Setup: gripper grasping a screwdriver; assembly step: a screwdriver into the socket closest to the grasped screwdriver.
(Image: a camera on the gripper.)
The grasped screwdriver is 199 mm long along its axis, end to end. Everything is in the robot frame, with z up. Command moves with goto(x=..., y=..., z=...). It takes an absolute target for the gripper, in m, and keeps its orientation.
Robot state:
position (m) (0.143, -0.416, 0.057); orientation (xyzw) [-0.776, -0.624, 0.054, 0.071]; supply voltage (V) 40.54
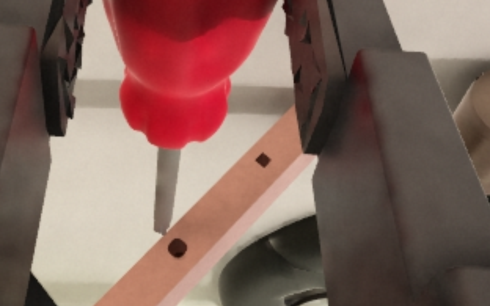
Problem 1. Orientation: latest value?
[-0.776, -0.624, 0.054, 0.071]

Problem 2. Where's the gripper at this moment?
(0.143, -0.416, 0.057)
